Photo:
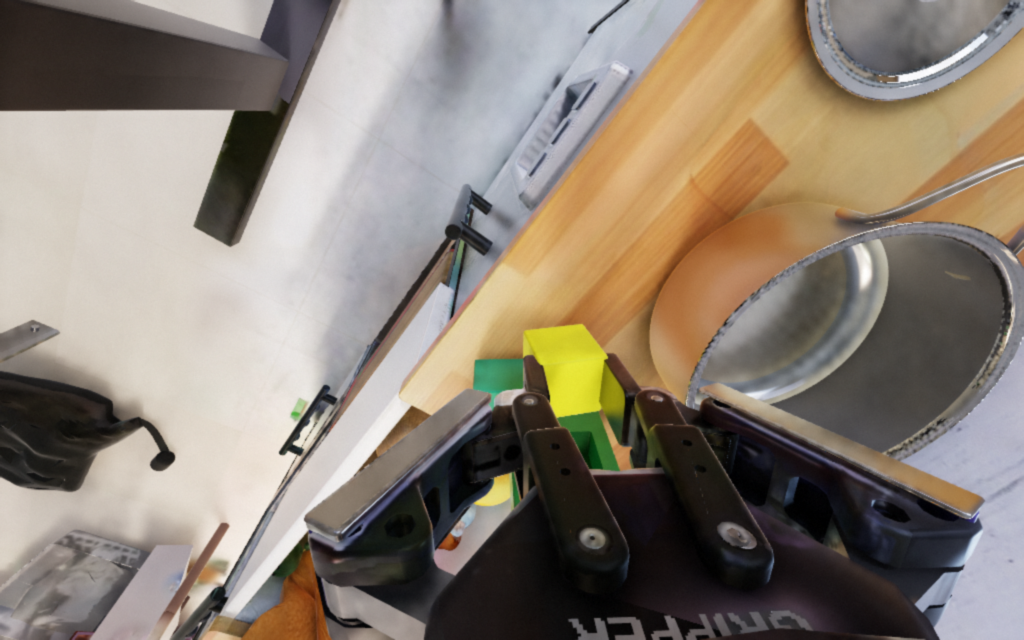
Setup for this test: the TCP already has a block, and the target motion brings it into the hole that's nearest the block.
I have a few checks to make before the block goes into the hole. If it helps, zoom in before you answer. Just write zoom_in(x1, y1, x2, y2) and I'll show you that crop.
zoom_in(440, 320, 660, 540)
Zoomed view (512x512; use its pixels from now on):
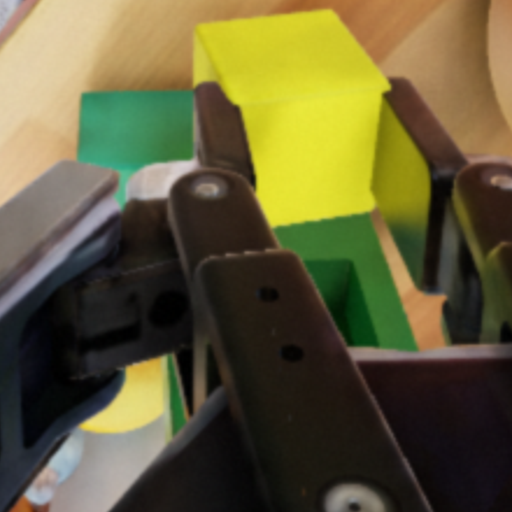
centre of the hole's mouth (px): (301, 309)
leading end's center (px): (279, 175)
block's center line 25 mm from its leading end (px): (286, 71)
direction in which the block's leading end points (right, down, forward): [0.00, 0.88, 0.47]
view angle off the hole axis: 44 deg
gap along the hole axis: 42 mm
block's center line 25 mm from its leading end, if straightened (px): (289, 70)
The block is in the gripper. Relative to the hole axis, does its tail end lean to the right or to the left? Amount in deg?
left, 1 deg
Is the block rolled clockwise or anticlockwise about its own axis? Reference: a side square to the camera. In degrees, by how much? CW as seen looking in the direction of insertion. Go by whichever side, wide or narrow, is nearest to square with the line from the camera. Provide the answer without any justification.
anticlockwise, 21 deg
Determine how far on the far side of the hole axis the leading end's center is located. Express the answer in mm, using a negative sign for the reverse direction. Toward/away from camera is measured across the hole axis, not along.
-6
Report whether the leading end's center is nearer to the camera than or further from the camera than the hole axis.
nearer
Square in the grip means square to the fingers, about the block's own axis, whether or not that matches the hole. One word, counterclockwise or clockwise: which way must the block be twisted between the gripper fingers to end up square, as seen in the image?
clockwise
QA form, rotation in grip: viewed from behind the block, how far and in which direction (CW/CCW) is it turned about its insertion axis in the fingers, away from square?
11° CCW
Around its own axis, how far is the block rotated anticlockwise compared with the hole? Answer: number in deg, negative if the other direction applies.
9
